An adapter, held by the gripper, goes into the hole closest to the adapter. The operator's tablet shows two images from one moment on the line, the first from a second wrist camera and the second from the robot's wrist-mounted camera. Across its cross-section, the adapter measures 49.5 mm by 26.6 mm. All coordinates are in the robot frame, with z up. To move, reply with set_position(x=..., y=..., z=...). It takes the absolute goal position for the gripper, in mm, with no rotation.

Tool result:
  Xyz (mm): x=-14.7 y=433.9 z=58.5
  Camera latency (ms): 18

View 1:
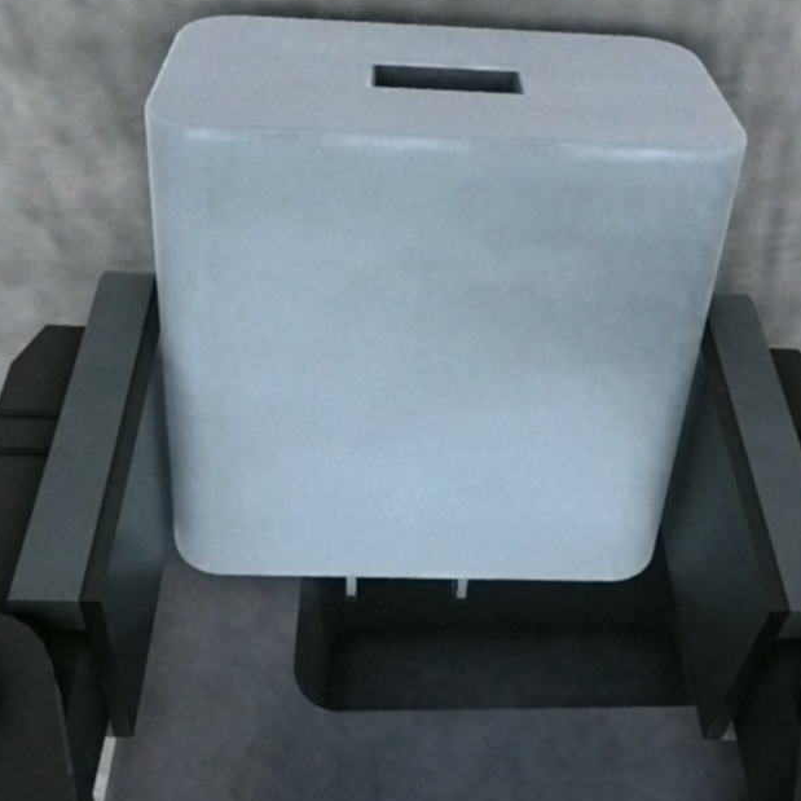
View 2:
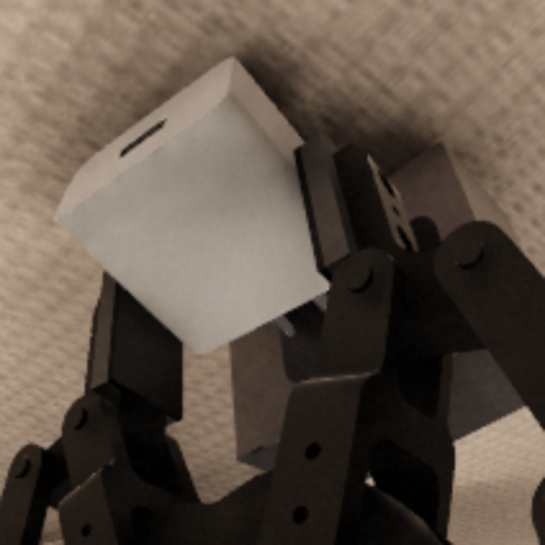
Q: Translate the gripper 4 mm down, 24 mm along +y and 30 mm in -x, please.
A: set_position(x=-44.7, y=457.9, z=54.5)
